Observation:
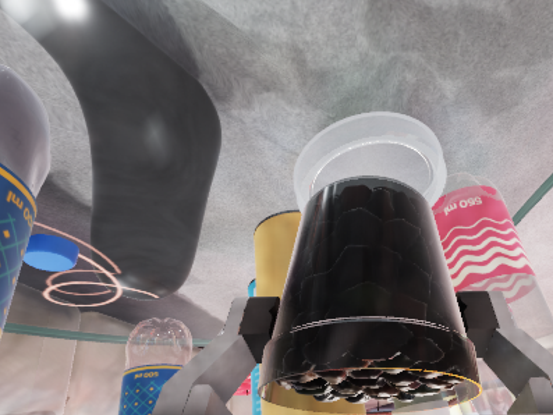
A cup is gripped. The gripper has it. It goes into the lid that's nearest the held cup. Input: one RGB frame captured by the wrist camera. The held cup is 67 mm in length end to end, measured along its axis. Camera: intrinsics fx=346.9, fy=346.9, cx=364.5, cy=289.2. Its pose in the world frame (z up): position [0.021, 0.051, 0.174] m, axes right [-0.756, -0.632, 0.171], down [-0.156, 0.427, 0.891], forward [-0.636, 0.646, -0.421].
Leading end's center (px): (367, 222)
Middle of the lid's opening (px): (372, 196)
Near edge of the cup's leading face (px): (356, 174)
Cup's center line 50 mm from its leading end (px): (368, 344)
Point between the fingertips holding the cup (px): (367, 301)
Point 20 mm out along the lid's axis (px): (381, 232)

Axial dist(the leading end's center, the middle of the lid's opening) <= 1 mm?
No
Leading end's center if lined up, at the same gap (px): (383, 239)
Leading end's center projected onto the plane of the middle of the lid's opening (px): (357, 176)

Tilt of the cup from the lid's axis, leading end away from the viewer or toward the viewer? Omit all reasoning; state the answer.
Away

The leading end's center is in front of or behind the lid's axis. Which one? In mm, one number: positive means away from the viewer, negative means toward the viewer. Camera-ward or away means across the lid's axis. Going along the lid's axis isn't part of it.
-14.8

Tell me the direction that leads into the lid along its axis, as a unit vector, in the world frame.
[0.00, 0.00, -1.00]

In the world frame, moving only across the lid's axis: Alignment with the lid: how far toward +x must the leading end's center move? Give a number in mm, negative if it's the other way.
-14.2

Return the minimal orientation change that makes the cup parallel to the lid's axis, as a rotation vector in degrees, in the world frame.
[4, -9, 0]

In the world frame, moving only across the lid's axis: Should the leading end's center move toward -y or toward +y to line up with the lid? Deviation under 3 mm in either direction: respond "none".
+y

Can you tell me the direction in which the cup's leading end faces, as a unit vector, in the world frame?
[-0.16, -0.07, -0.99]
